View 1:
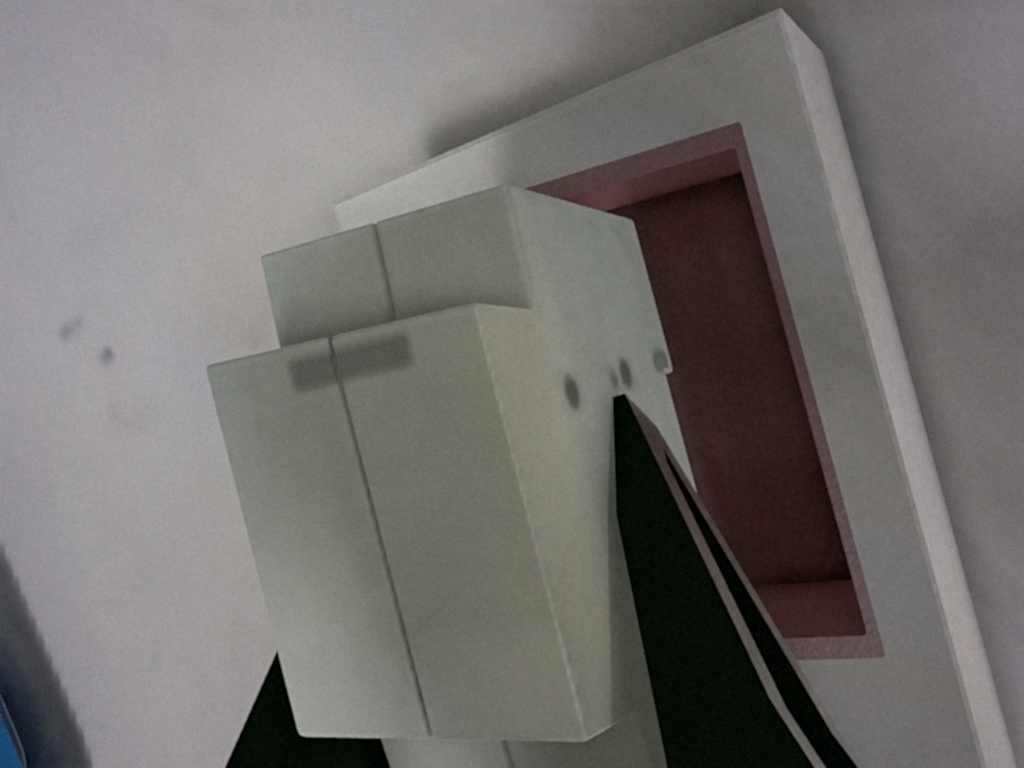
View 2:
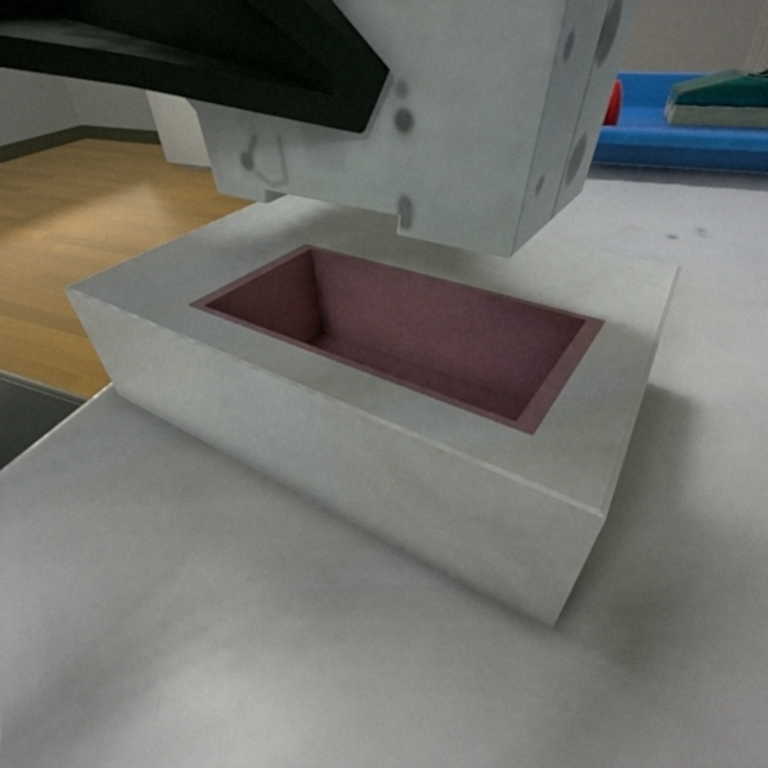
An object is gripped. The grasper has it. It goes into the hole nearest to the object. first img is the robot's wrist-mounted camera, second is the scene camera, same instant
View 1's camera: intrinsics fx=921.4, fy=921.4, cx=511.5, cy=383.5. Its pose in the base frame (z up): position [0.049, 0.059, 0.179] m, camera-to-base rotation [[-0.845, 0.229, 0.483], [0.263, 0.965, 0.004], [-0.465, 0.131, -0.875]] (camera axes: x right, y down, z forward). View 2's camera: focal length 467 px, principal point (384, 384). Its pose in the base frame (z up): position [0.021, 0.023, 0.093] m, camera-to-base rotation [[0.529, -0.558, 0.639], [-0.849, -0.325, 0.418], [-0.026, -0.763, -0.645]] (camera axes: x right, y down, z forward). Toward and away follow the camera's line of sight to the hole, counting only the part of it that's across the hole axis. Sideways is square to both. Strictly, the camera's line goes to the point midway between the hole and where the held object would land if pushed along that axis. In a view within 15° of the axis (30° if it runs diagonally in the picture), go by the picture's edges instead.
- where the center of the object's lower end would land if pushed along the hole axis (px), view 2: (392, 292)

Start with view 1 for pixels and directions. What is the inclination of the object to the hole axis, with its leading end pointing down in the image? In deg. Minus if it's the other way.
-1.0

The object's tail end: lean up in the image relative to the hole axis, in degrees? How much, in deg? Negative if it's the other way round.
-1.0
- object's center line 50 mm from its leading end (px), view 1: (395, 588)
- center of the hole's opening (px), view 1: (682, 411)

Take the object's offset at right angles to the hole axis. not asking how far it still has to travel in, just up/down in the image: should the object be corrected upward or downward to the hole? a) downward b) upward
b
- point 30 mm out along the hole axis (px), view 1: (614, 446)
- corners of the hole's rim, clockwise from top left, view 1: (519, 212), (731, 132), (867, 634), (640, 655)
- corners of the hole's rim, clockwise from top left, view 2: (203, 305), (305, 246), (586, 319), (529, 426)
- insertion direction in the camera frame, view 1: [0.47, -0.13, 0.88]

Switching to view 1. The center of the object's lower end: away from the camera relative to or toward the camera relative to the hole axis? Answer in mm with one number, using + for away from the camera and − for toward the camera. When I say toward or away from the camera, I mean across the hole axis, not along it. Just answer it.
9

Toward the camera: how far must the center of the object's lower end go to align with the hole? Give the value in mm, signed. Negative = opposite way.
9
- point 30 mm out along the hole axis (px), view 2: (383, 172)
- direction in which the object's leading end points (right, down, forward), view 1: [0.44, -0.13, 0.89]
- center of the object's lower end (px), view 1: (587, 472)

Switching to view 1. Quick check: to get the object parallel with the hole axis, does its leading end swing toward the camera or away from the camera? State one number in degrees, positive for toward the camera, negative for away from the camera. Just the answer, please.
1.5
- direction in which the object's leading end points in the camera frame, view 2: [0.05, 0.75, 0.66]
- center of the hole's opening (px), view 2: (387, 312)
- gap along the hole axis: 23 mm
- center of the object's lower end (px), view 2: (390, 195)

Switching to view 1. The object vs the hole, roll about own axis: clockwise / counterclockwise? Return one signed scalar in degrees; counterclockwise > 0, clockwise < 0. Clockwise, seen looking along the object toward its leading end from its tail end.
-0.5

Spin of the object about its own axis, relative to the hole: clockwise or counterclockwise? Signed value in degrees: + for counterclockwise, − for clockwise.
-0.5
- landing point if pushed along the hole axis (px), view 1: (641, 442)

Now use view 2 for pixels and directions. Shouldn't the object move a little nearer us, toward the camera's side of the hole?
Yes

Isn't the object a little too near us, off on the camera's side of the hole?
No

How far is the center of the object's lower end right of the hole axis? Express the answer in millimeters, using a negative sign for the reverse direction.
1

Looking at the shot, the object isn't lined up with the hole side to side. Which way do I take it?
Left
